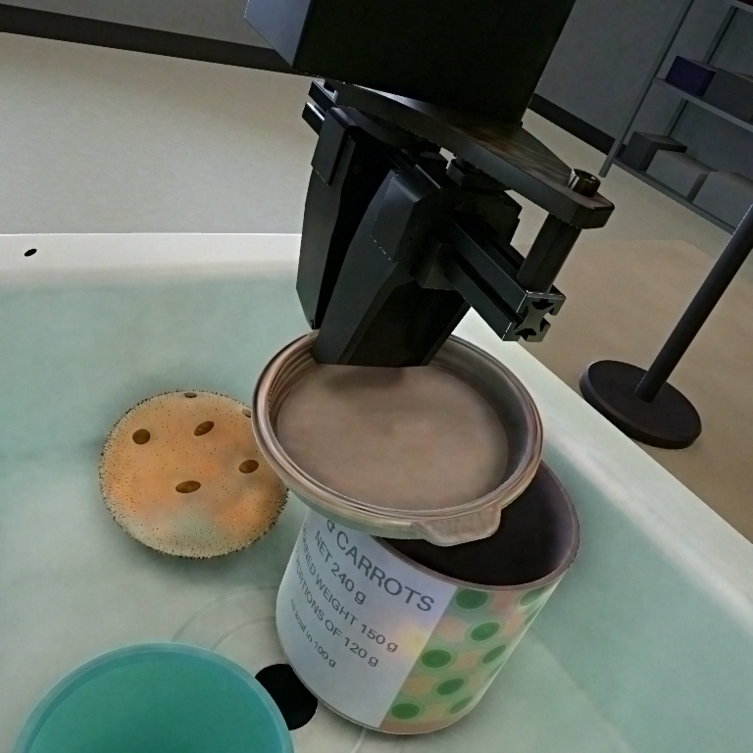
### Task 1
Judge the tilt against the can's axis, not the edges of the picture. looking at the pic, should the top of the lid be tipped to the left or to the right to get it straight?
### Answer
right
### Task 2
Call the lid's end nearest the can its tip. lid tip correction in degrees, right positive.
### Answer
-8
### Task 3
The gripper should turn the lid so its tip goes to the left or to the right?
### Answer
So the tip goes to the left.
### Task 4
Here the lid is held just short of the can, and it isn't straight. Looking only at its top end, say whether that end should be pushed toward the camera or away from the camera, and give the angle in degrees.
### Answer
Away from the camera, 9°
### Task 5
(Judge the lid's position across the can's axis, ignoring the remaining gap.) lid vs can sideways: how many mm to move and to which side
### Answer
18.2 mm, right
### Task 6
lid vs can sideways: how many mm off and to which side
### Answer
18.2 mm, left
